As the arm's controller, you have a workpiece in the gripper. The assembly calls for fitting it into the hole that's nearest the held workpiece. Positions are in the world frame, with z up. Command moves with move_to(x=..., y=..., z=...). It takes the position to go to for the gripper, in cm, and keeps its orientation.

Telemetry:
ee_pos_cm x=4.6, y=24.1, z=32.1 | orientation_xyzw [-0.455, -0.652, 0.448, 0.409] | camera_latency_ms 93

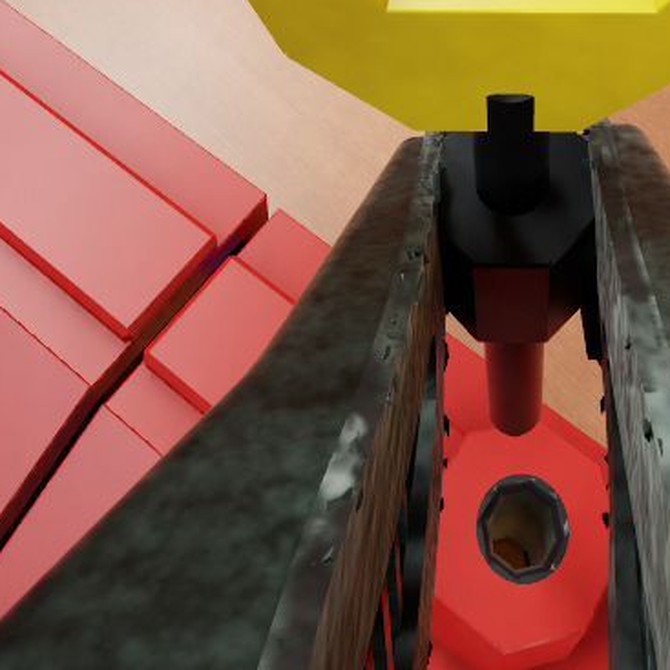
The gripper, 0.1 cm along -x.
move_to(x=4.5, y=24.1, z=32.1)

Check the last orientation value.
[-0.455, -0.652, 0.448, 0.409]
